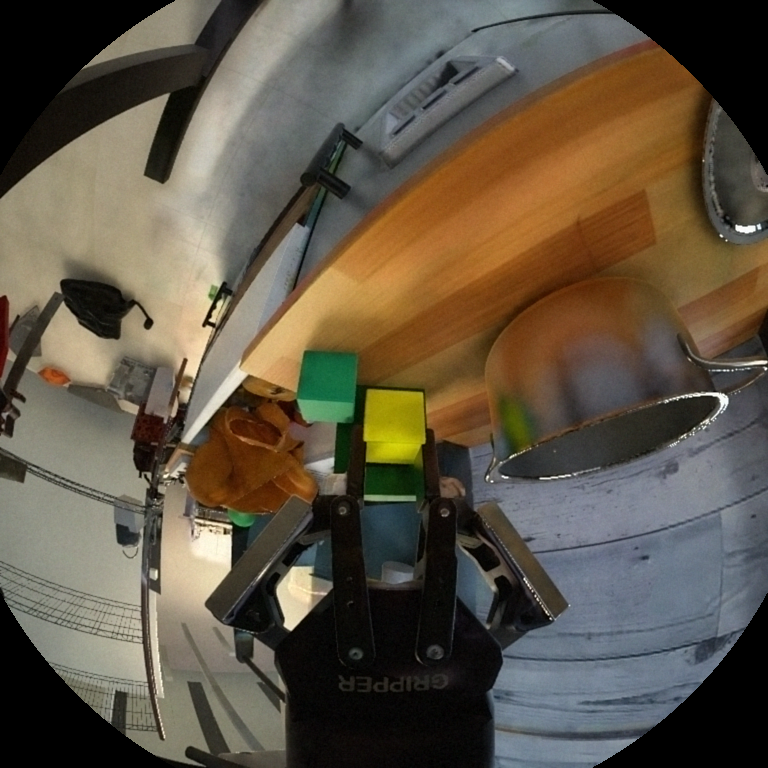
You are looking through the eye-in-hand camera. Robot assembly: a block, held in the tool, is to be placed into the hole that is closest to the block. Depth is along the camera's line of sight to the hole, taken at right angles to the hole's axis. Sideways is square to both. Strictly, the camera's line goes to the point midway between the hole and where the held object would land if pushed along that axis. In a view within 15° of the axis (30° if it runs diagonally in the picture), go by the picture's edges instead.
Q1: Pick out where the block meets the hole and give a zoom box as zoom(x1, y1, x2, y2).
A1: zoom(330, 390, 430, 490)
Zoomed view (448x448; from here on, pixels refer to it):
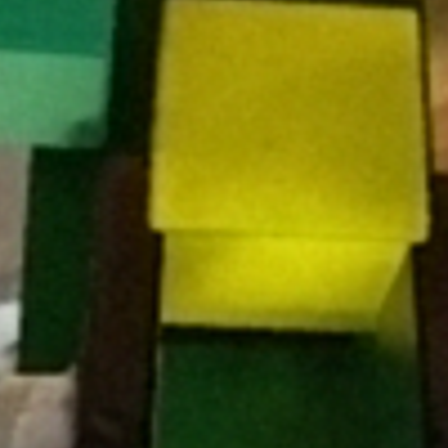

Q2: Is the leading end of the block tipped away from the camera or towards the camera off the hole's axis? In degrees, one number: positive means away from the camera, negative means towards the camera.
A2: -4

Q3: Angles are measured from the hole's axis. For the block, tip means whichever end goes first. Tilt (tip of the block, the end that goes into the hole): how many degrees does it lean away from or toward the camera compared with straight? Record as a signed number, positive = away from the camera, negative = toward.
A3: -4°

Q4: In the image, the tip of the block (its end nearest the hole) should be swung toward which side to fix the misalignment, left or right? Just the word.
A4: left

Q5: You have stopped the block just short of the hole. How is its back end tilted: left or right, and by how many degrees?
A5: Left, 5°

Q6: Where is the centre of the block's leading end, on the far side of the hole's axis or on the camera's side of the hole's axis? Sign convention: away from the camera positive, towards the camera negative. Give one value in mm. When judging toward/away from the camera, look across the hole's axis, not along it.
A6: -0.7

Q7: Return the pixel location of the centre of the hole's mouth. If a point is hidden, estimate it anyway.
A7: (263, 233)

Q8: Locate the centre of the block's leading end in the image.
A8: (267, 221)

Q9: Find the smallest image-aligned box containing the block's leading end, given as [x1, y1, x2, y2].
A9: [145, 114, 383, 334]

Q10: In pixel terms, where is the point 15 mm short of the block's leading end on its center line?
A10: (278, 169)

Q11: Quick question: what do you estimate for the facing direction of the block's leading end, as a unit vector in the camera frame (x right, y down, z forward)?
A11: [-0.07, 0.57, 0.82]

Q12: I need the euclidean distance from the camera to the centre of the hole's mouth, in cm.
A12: 17.8 cm

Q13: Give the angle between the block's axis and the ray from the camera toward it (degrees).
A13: 25

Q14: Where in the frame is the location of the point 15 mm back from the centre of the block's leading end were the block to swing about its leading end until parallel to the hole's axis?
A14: (284, 182)

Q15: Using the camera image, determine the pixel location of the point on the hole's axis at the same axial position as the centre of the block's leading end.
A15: (270, 217)

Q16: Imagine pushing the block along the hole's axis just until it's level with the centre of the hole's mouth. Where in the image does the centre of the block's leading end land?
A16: (260, 237)
